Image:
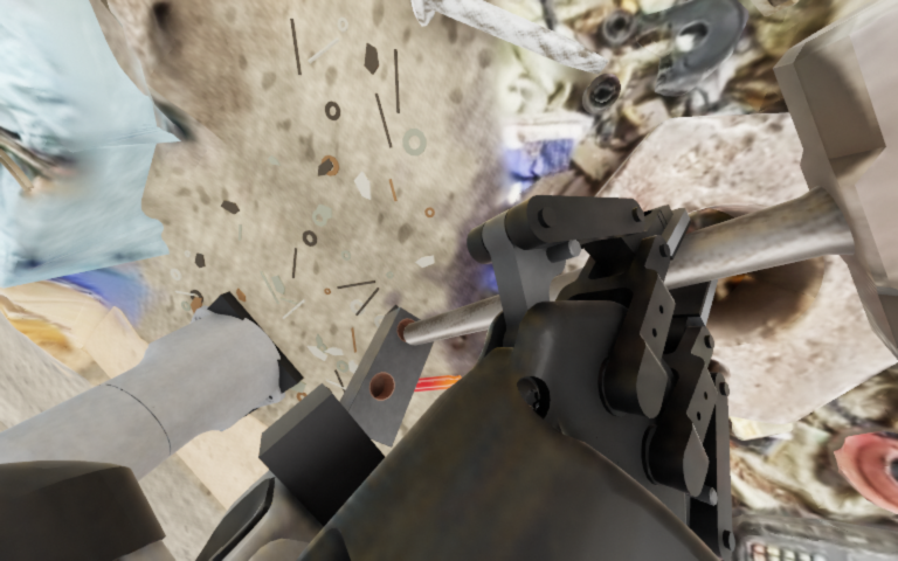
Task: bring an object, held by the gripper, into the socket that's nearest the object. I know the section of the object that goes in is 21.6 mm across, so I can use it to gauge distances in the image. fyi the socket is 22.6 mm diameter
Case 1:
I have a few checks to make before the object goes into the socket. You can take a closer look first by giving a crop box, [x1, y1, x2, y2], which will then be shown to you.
[360, 290, 480, 410]
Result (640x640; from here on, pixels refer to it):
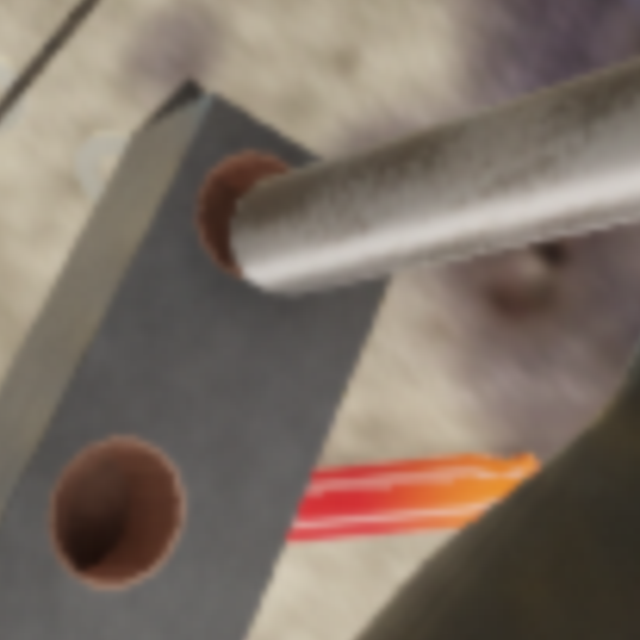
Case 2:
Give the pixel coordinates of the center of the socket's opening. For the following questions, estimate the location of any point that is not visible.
(255, 215)
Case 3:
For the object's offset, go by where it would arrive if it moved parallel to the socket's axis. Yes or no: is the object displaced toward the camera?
Yes
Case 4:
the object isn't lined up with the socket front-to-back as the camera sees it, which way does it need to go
back, away from the camera
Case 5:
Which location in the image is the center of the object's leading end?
(276, 237)
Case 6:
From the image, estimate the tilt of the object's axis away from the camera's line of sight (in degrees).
35 degrees
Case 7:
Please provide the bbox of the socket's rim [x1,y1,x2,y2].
[200, 156, 308, 275]
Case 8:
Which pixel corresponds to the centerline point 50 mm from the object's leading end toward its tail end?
(450, 189)
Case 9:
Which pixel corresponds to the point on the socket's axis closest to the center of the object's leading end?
(289, 204)
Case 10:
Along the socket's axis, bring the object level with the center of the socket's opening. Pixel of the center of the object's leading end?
(242, 246)
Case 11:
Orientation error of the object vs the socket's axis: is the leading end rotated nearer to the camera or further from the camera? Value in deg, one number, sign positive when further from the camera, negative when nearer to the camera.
-8
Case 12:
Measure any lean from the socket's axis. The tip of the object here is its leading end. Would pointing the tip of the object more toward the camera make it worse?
Yes
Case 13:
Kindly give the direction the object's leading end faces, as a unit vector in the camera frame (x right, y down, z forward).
[-0.65, 0.29, 0.70]
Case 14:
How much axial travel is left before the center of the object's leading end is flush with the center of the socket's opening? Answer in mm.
Hard to tell from this far: roughly 10 to 41 mm. A closer look would help.
